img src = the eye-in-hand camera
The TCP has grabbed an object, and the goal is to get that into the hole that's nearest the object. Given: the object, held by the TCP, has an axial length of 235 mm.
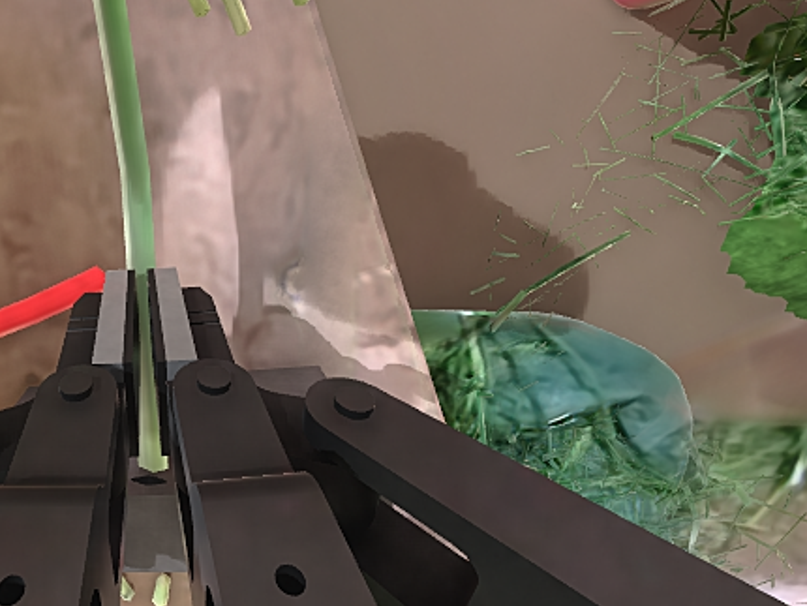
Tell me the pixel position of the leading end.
(155, 472)
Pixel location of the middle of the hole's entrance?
(148, 480)
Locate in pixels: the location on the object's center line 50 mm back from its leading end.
(125, 298)
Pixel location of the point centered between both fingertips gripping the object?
(143, 318)
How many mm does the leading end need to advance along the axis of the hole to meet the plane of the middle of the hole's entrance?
1.8 mm
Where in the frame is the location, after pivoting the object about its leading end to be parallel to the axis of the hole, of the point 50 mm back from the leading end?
(128, 298)
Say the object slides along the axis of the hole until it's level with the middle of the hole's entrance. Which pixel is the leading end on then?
(156, 478)
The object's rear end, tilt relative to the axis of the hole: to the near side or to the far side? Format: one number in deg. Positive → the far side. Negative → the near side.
0
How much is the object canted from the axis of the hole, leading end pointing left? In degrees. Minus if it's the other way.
-1
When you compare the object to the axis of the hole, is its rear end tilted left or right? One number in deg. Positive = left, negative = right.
1
